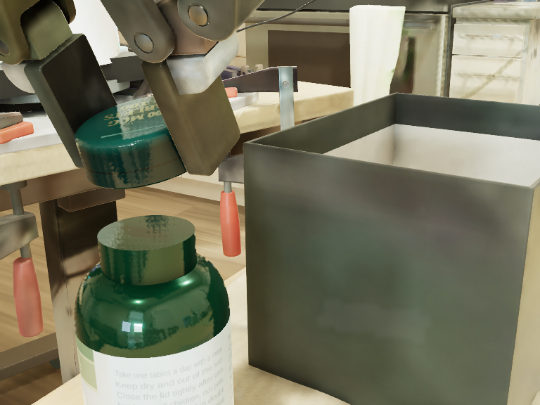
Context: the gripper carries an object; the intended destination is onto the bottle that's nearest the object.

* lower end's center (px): [151, 159]
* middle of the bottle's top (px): [146, 231]
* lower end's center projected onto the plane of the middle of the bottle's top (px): [156, 228]
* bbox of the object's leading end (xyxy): [87, 132, 214, 190]
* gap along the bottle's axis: 23.0 mm
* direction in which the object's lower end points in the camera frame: [0.19, 0.87, 0.46]
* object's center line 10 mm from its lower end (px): [142, 129]
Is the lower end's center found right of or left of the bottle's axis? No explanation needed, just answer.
right
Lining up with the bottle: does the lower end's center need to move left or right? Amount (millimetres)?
3.2 mm left
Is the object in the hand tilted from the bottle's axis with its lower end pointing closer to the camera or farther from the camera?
farther
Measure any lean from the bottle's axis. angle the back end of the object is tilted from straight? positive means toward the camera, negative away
+6.5°
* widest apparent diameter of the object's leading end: 131 px
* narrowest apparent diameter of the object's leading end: 47 px
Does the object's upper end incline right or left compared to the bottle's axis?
left
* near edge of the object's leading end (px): [155, 184]
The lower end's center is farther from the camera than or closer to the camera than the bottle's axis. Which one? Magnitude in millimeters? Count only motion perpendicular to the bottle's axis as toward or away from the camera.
1.6 mm farther
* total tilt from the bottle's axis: 13.2°
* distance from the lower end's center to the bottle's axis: 3.6 mm
